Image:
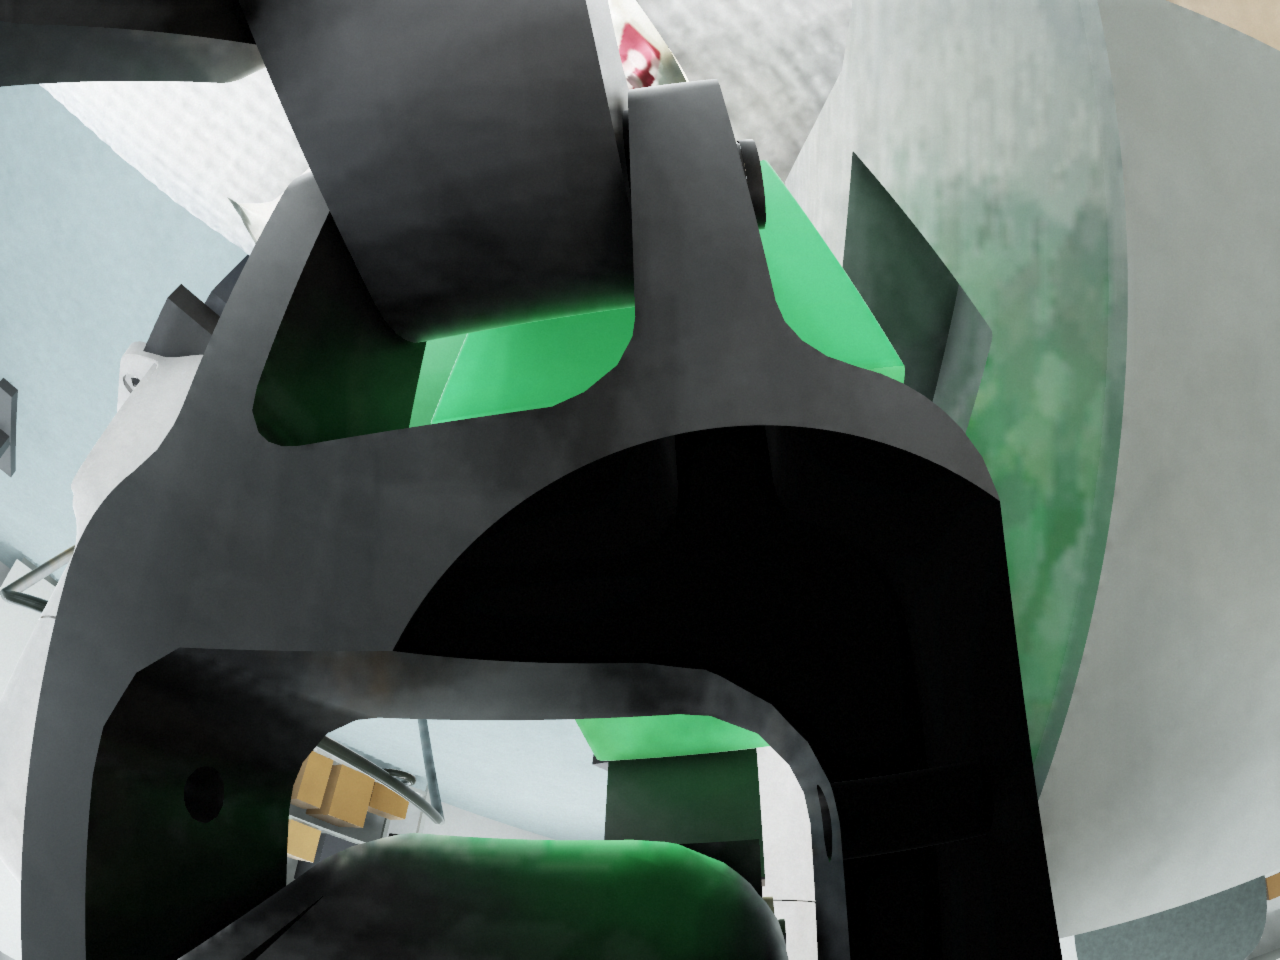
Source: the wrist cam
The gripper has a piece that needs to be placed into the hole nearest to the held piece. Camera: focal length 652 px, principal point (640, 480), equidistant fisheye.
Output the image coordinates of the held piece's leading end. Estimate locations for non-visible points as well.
(817, 438)

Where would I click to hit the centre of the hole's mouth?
(867, 422)

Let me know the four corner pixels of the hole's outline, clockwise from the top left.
(852, 150), (993, 333), (853, 723), (817, 457)

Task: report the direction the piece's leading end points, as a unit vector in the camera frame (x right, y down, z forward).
[0.99, -0.12, -0.10]

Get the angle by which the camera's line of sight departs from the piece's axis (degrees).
80°

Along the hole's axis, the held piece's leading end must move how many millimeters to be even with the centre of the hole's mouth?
8.5 mm

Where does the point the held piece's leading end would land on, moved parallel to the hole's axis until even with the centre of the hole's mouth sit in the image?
(875, 440)

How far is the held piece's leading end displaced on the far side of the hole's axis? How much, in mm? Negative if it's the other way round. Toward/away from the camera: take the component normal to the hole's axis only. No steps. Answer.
-5.2

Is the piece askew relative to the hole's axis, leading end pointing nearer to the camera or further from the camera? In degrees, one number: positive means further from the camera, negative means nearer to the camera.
1

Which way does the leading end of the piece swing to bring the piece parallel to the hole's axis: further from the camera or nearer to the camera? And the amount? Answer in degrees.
Nearer, 1°

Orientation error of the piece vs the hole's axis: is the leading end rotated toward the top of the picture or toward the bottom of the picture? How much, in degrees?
Up, 8°

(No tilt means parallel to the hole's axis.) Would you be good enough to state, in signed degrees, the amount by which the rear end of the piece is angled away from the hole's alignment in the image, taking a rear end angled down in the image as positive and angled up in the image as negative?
+8°
